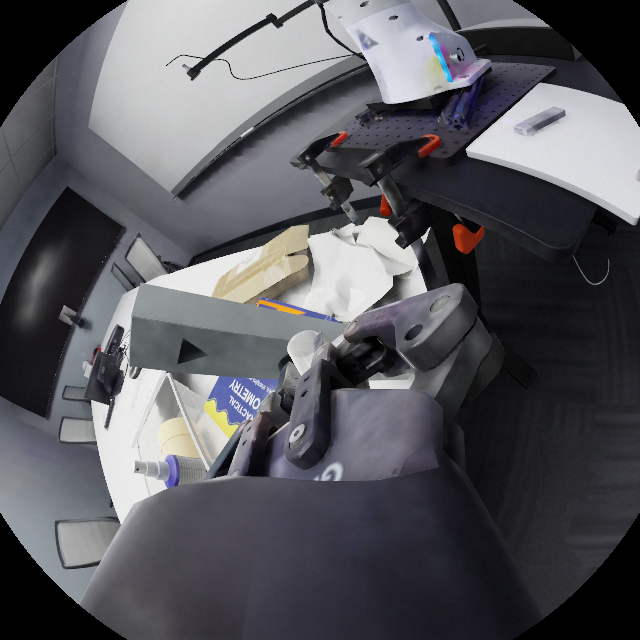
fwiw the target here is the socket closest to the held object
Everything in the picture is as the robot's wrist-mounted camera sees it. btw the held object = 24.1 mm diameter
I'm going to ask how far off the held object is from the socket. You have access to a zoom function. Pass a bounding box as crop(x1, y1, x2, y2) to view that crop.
crop(230, 280, 350, 400)
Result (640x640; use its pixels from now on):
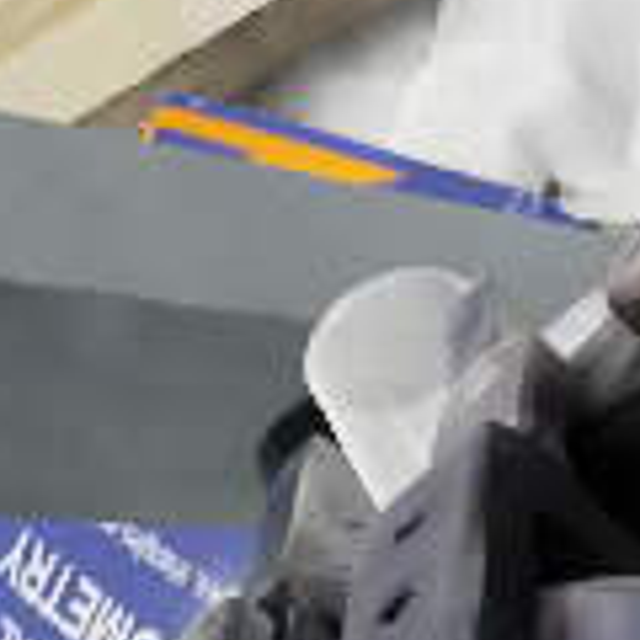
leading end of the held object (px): [396, 345]
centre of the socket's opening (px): [343, 444]
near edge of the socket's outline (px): [313, 392]
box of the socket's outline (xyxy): [256, 376, 428, 506]
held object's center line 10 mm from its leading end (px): [426, 396]
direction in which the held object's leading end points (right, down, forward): [-0.40, -0.55, 0.74]
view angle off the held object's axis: 45°
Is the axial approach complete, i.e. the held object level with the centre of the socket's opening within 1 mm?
no
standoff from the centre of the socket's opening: 4.1 mm
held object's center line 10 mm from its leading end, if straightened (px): [427, 400]
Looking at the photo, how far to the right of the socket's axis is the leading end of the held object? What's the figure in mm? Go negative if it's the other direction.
12.2
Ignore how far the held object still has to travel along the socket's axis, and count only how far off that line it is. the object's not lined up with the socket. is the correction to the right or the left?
to the left
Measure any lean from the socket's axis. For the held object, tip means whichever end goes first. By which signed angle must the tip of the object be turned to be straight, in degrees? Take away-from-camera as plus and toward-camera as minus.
-4°
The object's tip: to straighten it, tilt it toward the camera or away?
Toward, by 4°.
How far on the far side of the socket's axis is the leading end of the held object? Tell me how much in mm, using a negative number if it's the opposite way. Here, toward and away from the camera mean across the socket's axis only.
-18.0
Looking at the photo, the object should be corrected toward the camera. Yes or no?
No
